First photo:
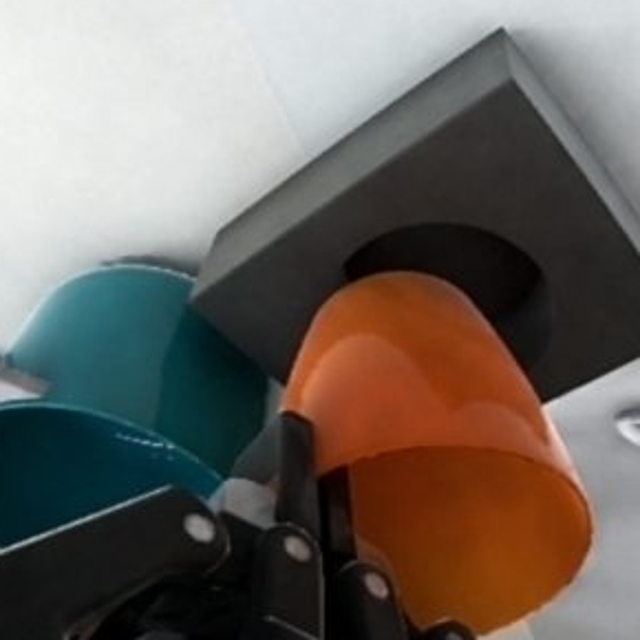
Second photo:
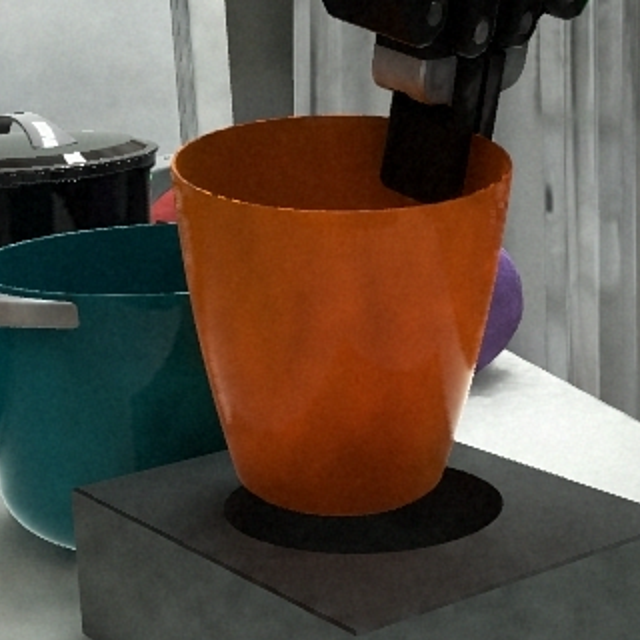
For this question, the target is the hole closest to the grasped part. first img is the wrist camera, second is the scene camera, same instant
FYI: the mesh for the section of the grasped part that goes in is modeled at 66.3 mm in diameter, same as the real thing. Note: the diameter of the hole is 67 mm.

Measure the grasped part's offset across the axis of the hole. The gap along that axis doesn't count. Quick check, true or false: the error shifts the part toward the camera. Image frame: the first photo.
False
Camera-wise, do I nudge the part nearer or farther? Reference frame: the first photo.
nearer
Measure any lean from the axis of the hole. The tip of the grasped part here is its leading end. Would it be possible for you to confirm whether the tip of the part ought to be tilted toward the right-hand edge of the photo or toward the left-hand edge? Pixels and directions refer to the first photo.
It ought to be tilted toward the right-hand edge.
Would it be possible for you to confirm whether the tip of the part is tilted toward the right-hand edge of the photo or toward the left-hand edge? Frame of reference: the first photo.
It is tilted toward the left-hand edge.
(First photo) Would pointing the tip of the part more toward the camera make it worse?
No
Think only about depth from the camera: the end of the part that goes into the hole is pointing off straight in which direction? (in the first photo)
Away from the camera
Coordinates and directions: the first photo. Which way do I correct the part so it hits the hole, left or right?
right
